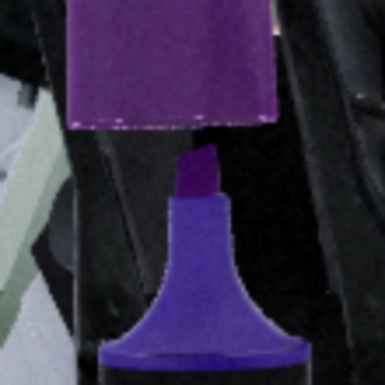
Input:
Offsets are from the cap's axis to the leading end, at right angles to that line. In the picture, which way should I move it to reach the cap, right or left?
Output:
left
